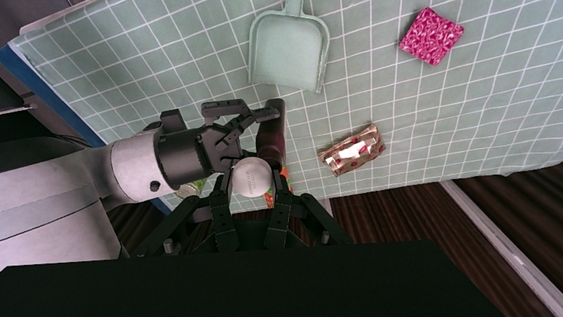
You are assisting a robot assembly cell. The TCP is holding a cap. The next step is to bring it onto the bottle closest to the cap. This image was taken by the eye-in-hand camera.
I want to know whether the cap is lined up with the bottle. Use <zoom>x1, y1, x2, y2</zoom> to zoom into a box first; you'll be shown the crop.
<zoom>190, 100, 310, 220</zoom>
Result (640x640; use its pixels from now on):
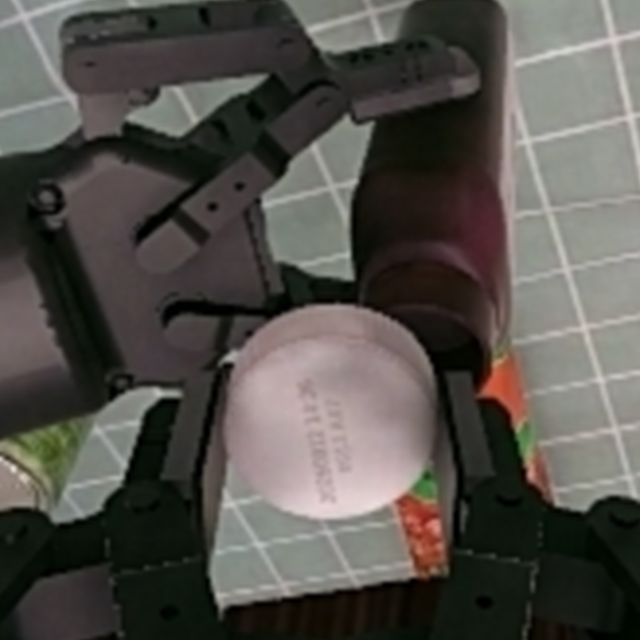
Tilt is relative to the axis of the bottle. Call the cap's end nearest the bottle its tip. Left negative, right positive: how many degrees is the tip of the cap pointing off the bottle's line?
-6.3°
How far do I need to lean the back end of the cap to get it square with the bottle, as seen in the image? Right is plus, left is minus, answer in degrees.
-6.3°
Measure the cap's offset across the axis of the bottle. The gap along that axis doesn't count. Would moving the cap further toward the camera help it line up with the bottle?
No
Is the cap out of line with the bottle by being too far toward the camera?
Yes
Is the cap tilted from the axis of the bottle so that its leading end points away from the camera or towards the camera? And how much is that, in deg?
away, 11.8°
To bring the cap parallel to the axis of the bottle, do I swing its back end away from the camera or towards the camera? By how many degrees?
away, 11.8°
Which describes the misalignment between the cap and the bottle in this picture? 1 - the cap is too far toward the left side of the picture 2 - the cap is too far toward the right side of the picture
1
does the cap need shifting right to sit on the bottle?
yes
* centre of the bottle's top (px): [420, 361]
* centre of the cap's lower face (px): [333, 393]
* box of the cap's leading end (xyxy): [228, 302, 435, 476]
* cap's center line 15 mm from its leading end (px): [332, 435]
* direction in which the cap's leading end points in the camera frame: [-0.12, -0.46, 0.88]
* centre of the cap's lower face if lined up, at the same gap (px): [408, 463]
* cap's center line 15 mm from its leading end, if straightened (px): [322, 446]
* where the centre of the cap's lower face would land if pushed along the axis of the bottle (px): [354, 294]
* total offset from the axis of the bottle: 24.5 mm
